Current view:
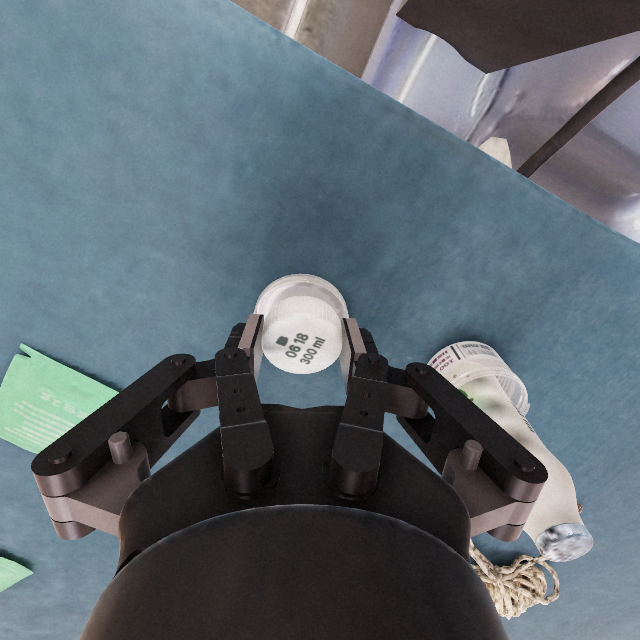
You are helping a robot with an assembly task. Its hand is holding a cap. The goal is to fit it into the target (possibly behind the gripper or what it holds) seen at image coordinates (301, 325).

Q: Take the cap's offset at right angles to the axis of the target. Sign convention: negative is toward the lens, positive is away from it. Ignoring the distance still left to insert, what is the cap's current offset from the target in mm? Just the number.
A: -15.4
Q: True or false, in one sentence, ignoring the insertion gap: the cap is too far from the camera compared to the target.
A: False, it is not too far from the camera.
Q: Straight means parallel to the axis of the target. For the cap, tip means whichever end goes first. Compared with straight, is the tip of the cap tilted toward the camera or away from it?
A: The tip is tilted 9.2° toward the camera.
